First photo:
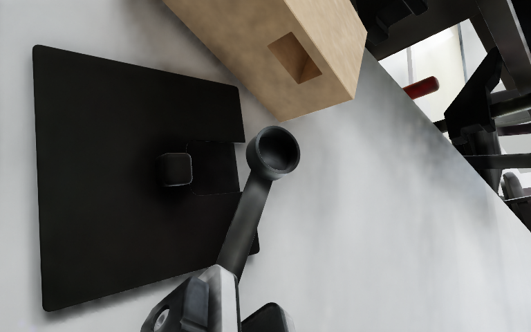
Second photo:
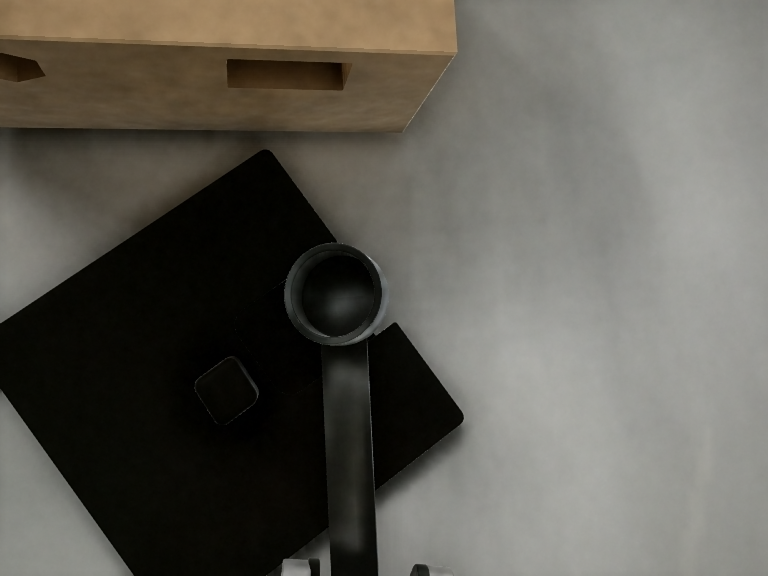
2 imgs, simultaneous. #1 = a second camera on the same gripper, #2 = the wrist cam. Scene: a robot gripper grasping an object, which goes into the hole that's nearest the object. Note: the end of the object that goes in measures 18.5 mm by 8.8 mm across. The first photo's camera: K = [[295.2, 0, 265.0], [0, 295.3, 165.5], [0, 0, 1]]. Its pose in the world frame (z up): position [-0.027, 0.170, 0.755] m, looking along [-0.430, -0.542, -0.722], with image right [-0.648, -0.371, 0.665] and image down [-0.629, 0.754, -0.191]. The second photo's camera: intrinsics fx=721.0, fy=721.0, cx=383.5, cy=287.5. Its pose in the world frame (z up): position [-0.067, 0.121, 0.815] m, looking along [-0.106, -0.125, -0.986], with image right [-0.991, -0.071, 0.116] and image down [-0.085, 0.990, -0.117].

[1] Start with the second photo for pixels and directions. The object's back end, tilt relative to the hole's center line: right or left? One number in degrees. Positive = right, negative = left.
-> +1
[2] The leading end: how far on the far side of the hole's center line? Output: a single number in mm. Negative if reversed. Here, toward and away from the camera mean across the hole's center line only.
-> +4.2
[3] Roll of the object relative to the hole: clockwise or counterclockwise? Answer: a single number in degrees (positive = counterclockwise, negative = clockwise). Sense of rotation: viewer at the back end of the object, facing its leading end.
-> +21
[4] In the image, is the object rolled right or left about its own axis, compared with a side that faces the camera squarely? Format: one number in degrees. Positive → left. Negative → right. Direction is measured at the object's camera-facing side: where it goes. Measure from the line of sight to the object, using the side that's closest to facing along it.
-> +13
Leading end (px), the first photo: [279, 133]
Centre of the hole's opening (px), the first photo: [295, 60]
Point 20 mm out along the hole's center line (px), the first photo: [282, 94]
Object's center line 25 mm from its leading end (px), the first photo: [261, 190]
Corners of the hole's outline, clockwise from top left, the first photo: [266, 45], [291, 31], [322, 74], [298, 84]
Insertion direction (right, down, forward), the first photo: [0.29, -0.83, 0.48]
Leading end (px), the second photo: [334, 246]
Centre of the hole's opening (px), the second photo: [288, 75]
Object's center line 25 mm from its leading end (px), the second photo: [342, 377]
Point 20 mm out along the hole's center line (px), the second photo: [292, 178]
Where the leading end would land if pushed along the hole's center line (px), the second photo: [327, 83]
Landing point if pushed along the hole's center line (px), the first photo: [299, 76]
